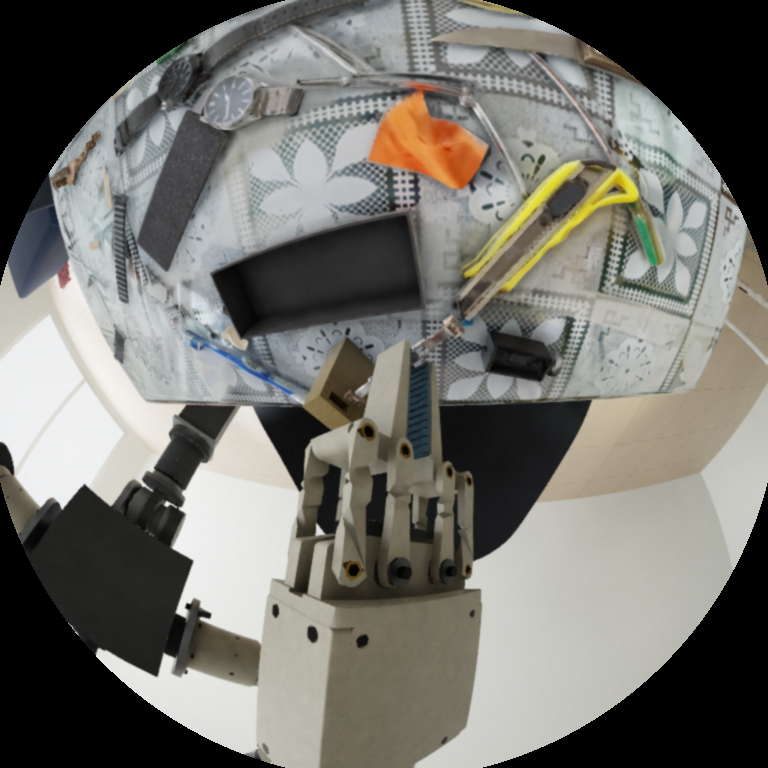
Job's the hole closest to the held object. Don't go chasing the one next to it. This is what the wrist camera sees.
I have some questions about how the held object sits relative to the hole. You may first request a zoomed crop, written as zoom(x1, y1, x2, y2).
zoom(290, 350, 390, 450)
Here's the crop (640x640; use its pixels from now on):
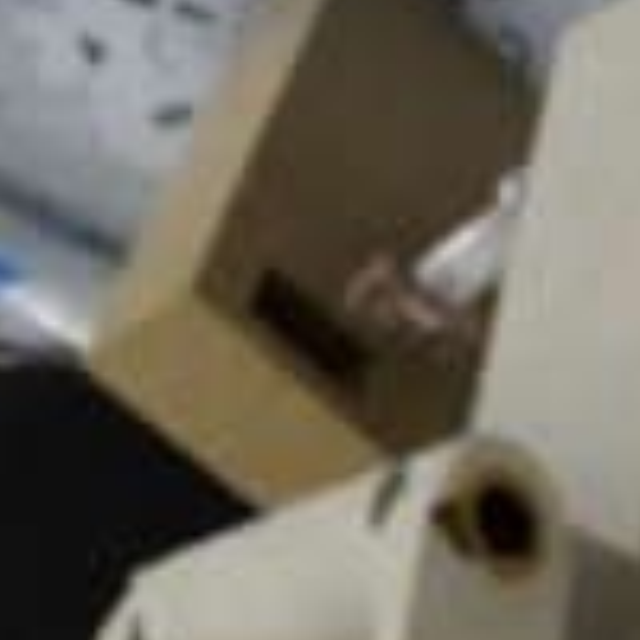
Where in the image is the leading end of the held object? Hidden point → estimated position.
[394, 322]
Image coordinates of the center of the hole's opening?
[312, 332]
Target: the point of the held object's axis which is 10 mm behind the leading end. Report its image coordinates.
[463, 272]
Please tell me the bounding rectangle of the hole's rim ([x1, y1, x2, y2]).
[246, 260, 374, 404]
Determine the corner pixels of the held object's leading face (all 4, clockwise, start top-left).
[347, 281], [439, 335], [440, 361], [347, 308]
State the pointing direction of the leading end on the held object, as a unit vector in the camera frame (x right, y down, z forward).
[-0.73, 0.51, 0.46]
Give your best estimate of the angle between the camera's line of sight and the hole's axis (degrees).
50
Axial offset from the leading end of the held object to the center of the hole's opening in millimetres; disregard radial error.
11.5 mm
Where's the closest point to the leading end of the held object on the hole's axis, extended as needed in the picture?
[387, 288]
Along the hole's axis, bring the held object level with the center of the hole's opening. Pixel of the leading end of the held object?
[318, 365]
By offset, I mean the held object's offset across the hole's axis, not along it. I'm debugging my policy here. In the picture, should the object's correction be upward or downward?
Upward
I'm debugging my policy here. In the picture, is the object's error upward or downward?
Downward
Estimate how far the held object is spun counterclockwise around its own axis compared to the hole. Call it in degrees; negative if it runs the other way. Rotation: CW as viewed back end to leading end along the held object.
13
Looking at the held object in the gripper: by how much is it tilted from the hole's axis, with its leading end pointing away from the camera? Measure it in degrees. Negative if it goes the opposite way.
-3
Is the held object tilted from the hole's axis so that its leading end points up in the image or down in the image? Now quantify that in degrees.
5° down
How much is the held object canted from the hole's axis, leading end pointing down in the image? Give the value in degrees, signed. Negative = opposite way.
5
